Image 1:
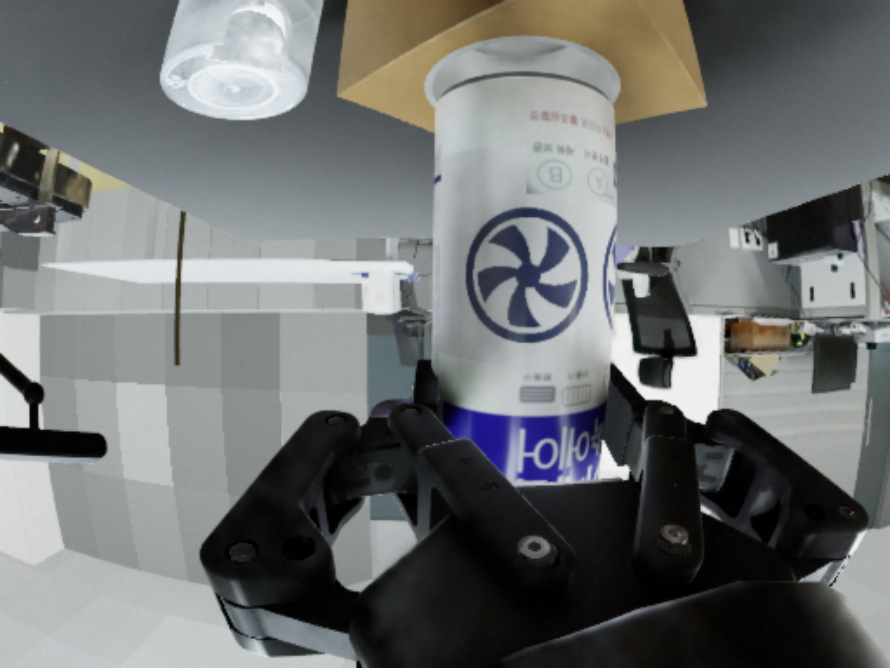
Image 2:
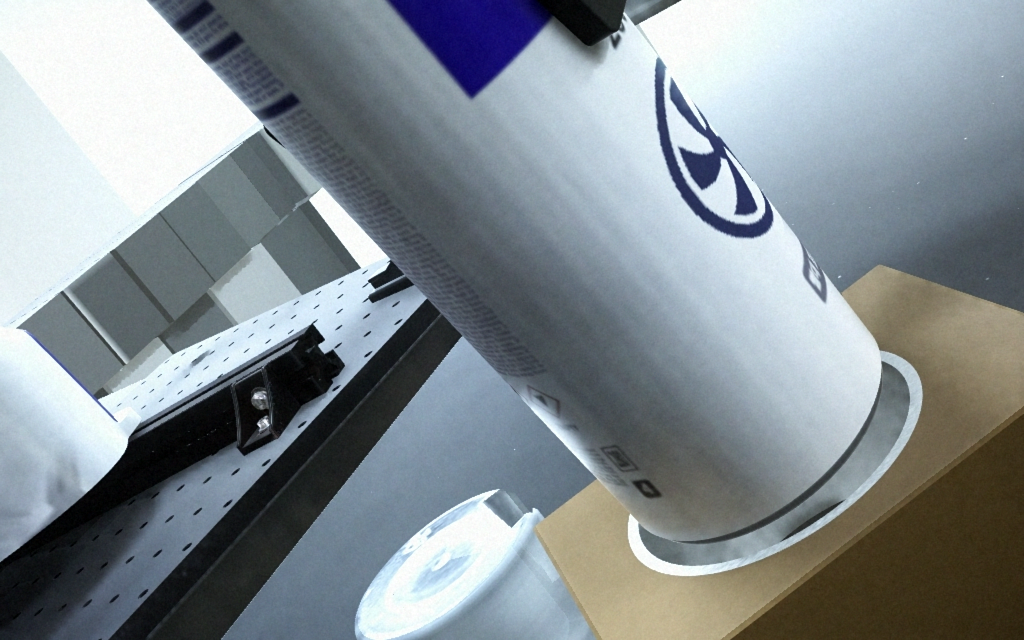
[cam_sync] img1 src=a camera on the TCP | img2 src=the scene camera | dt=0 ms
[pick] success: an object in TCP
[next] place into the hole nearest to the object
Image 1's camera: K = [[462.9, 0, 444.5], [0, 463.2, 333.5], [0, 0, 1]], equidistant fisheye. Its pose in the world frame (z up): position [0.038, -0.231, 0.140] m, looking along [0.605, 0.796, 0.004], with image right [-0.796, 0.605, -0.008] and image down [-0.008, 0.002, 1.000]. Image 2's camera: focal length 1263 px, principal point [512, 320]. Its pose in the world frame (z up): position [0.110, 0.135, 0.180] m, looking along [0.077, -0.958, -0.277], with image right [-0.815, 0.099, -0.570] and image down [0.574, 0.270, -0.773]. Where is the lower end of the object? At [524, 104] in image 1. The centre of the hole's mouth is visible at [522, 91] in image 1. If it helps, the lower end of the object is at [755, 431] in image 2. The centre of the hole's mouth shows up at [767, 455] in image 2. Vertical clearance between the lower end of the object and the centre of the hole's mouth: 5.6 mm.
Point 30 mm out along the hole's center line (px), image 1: [526, 170]
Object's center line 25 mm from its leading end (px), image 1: [525, 173]
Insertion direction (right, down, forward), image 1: [0.01, -1.00, 0.00]
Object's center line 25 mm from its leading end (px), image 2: [685, 348]
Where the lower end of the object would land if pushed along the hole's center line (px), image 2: [769, 451]
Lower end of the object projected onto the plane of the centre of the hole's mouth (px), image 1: [523, 90]

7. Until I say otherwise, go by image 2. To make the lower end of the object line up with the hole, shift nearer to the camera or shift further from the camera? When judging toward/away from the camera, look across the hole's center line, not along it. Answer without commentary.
Nearer

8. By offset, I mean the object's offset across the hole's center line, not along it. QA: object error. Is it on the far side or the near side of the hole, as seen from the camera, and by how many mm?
Far side, 1 mm

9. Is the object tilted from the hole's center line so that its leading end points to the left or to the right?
Right

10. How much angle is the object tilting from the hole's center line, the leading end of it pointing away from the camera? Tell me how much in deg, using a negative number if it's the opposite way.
6

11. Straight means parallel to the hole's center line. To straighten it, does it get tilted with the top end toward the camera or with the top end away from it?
Top away

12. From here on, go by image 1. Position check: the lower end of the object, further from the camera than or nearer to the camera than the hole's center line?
Nearer

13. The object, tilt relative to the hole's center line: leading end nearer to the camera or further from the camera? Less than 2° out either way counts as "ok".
Nearer

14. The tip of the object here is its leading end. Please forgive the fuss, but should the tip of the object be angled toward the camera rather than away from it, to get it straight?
No

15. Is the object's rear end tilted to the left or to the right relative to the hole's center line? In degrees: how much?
2° left
